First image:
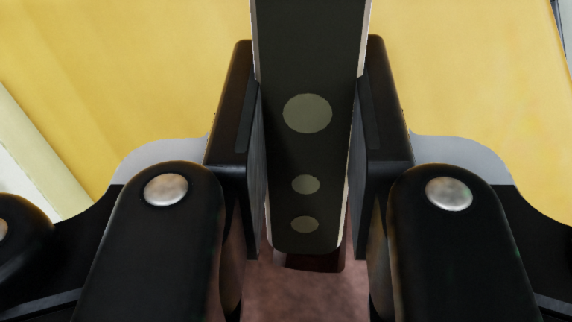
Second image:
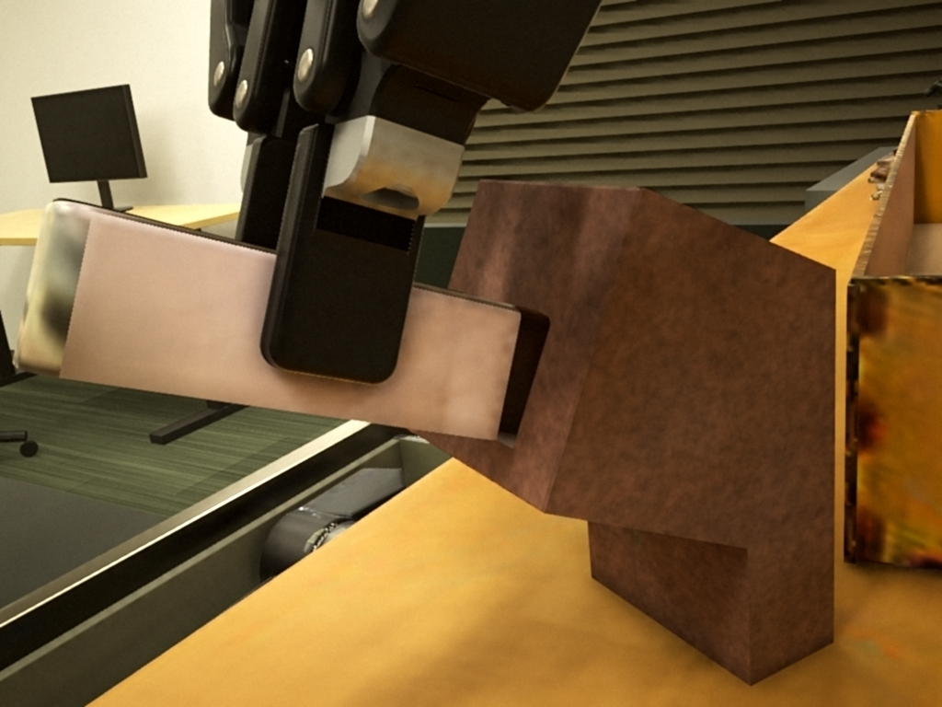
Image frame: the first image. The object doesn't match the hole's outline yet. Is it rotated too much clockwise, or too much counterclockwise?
It's rotated too much counterclockwise.
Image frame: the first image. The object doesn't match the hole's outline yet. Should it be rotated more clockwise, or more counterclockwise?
It should be rotated more clockwise.
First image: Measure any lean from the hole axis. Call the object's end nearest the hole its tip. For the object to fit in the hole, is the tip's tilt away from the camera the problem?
No
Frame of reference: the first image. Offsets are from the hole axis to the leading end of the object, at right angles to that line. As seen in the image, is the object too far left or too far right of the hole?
Too far left
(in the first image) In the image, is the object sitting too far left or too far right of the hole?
Left
